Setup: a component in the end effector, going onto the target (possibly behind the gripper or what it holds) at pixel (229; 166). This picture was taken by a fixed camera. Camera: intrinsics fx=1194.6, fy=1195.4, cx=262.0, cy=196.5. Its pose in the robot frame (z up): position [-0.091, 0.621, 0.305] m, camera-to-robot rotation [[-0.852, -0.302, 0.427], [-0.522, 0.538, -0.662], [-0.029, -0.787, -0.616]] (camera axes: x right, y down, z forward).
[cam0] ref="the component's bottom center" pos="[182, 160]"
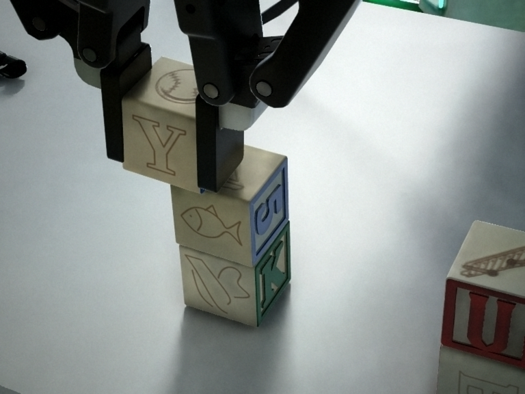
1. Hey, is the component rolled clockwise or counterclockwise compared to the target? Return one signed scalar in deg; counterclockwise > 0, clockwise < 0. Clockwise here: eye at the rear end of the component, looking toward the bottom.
1
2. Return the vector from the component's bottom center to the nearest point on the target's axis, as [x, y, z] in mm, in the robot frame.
[-14.2, -7.5, 0.0]
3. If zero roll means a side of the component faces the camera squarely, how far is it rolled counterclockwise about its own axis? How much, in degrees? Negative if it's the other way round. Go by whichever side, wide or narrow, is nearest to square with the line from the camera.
-29
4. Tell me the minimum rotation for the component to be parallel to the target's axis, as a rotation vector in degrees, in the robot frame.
[-1, 3, 0]
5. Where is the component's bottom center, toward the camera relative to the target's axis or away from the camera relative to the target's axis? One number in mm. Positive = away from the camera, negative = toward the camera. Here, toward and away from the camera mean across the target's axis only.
2.3
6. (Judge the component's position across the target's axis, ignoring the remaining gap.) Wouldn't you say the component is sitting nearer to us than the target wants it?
No
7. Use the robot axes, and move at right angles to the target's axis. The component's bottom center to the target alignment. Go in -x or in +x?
-x
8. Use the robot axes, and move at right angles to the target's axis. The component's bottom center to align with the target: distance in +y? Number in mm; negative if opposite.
-7.5
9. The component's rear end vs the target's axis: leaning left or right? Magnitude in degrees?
Right, 3°
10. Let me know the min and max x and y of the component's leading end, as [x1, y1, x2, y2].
[122, 126, 241, 196]
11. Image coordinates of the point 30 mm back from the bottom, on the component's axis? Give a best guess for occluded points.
[180, 86]
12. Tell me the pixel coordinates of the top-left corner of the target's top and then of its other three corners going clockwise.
[210, 133], [288, 154], [249, 202], [168, 178]
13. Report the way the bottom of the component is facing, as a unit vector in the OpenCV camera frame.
[-0.02, 0.78, 0.62]
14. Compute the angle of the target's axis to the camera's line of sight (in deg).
53°
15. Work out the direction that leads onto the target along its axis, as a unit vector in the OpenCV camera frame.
[0.03, 0.79, 0.62]
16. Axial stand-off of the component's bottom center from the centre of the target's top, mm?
2.5 mm
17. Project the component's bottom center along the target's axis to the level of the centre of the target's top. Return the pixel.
[182, 165]
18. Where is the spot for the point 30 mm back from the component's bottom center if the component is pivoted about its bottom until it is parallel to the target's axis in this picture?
[176, 86]
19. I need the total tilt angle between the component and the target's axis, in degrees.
3°
